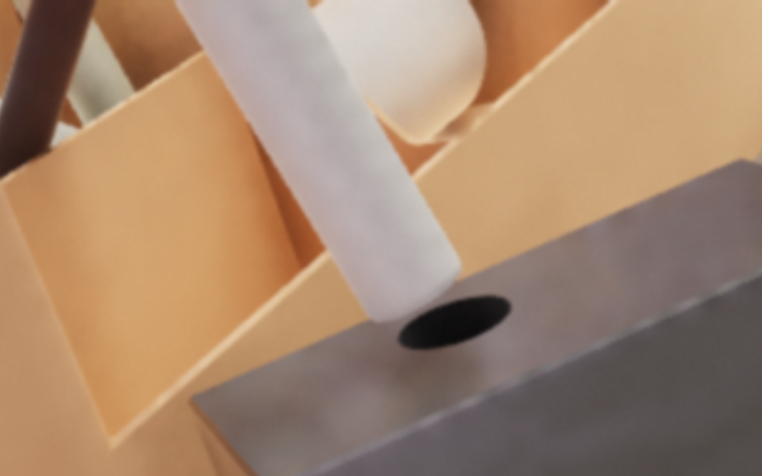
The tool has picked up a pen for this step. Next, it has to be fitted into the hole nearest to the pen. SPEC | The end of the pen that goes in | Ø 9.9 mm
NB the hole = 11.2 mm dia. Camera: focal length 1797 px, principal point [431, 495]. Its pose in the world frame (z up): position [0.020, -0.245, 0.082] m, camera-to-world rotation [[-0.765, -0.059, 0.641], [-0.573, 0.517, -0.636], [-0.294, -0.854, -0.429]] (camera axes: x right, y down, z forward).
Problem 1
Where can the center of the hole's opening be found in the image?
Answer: [454, 322]
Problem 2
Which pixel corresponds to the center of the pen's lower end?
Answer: [420, 298]
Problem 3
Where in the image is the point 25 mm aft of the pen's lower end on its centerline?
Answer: [277, 61]
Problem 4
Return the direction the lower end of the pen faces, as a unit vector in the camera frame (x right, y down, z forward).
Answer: [0.51, 0.82, 0.27]
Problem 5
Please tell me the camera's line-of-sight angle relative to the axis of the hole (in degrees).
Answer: 70°
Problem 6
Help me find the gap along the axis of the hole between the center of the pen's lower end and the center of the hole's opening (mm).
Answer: 4 mm
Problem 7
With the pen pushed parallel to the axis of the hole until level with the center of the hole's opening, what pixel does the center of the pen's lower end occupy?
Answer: [433, 338]
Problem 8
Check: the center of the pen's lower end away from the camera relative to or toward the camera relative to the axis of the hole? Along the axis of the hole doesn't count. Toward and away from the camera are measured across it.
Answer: Toward
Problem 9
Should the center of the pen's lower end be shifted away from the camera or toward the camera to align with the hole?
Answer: Away
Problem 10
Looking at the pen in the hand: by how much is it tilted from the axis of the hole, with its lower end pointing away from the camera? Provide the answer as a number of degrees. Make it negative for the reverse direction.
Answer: -9
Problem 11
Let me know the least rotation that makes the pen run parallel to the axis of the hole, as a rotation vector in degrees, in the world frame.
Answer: [2, -16, 0]
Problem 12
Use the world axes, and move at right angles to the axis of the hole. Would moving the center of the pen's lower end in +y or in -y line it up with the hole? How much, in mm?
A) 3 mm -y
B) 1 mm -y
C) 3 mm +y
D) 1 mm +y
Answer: A
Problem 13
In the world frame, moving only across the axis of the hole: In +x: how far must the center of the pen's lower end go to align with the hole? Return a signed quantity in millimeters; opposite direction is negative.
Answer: 0
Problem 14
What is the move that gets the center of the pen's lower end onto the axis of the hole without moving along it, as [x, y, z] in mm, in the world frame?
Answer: [0.0, -3.4, 0.0]
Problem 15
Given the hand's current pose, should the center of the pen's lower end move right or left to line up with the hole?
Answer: Right
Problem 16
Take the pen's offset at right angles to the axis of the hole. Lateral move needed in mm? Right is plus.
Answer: 2 mm
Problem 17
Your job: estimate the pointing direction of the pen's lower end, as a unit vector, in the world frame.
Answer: [-0.27, -0.04, -0.96]
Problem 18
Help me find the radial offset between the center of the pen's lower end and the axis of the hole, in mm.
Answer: 3 mm
